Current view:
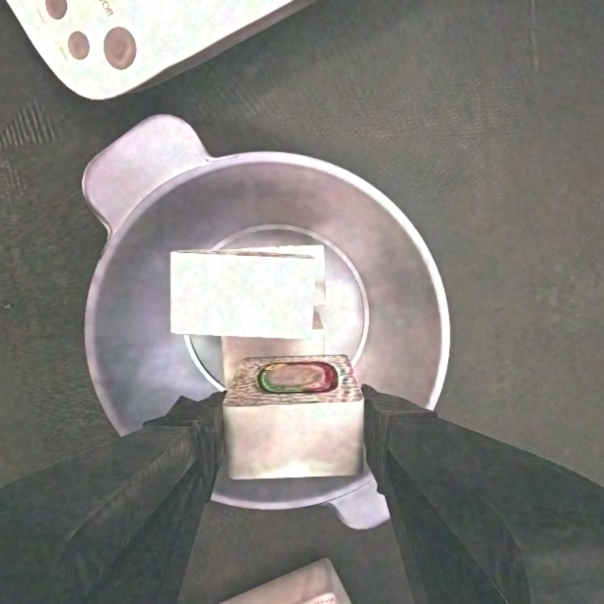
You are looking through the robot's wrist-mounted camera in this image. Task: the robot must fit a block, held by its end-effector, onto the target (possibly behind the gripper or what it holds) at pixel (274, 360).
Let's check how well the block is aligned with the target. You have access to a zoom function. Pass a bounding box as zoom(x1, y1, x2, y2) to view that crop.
zoom(170, 320, 410, 560)
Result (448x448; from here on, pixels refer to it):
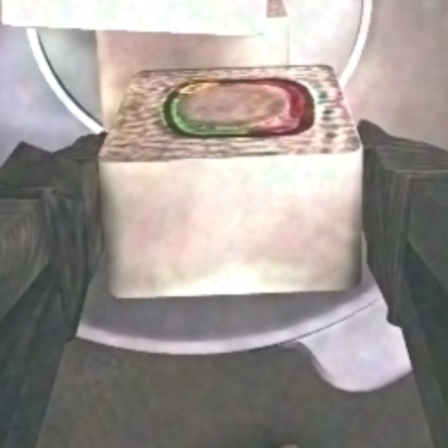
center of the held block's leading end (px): [236, 118]
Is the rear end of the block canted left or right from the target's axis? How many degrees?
left, 1°
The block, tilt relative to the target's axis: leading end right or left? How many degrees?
right, 1°
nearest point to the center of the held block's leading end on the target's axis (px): [194, 79]
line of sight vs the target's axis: 17°
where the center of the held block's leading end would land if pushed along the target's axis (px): [235, 114]
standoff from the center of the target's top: 2.3 mm
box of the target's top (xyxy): [95, 15, 291, 135]
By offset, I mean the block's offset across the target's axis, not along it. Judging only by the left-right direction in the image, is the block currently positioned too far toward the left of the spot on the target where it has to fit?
No
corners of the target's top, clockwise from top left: [95, 27], [286, 15], [291, 123], [105, 135]
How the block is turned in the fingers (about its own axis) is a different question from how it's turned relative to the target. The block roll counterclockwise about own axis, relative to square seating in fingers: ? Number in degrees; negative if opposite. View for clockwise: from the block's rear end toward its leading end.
1
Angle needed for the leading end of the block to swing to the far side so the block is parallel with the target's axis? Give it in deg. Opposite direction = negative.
4
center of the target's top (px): [195, 76]
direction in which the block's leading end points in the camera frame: [-0.01, -0.21, 0.98]
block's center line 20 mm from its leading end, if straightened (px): [238, 161]
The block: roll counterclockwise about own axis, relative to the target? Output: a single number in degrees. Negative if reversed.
-1
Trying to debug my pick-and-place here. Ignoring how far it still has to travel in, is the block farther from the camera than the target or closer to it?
Farther
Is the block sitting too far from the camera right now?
Yes
